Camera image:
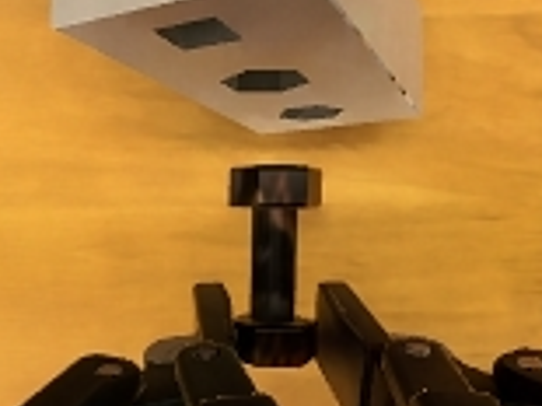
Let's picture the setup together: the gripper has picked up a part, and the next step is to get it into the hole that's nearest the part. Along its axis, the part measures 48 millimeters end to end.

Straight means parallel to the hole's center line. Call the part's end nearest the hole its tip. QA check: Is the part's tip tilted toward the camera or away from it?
The tip is tilted 6° toward the camera.
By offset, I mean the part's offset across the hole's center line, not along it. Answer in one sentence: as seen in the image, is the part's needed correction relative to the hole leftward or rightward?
Its needed correction is leftward.
